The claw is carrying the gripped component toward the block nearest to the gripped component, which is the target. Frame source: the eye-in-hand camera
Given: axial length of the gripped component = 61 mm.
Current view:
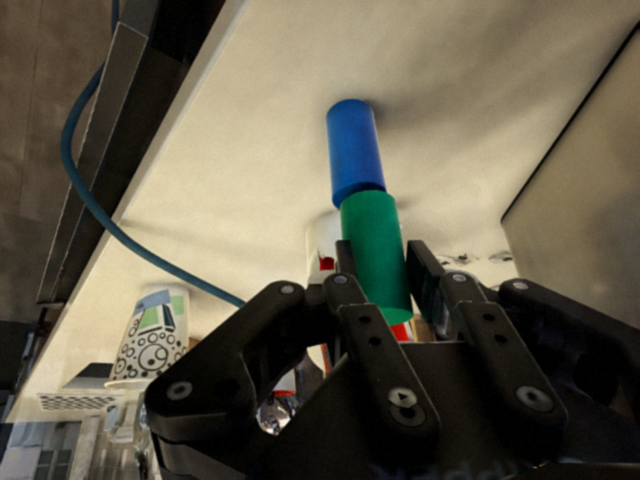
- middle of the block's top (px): (359, 198)
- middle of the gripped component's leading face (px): (367, 206)
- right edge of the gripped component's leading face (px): (396, 202)
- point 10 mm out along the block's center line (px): (361, 214)
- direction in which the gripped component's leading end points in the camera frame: [-0.03, -0.88, 0.48]
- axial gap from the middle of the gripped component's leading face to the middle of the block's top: 5.3 mm
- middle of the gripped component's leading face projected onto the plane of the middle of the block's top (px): (366, 198)
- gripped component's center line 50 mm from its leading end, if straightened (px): (380, 296)
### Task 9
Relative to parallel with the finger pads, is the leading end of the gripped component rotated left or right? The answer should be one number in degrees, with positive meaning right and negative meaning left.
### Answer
-0.5
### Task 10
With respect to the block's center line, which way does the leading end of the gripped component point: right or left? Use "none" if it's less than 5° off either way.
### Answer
none
